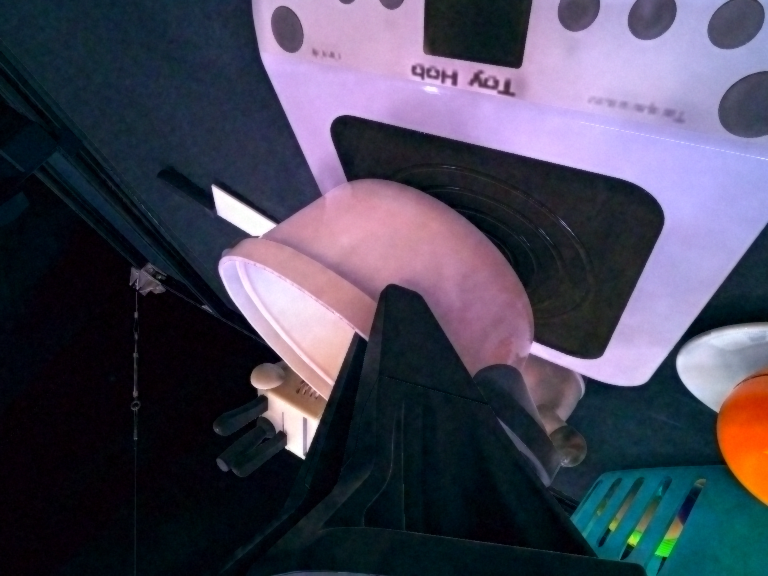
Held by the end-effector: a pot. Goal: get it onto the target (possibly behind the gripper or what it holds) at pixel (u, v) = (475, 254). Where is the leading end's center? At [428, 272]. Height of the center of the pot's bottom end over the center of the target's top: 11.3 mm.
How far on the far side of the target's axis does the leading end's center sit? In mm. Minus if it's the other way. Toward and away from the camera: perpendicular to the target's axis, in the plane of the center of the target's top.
12.2
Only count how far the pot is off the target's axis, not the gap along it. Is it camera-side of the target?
No.
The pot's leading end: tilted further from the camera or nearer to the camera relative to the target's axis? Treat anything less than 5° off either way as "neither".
neither
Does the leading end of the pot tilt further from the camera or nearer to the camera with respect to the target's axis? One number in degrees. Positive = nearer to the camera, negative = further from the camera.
-3
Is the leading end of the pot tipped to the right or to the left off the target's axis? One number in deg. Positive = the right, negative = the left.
8
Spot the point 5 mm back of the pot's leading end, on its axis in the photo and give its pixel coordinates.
[421, 280]
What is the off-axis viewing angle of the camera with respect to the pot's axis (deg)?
62°
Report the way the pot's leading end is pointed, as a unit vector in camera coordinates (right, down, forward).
[0.61, -0.69, 0.40]
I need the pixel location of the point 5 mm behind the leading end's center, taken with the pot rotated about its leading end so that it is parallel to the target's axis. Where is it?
[422, 281]
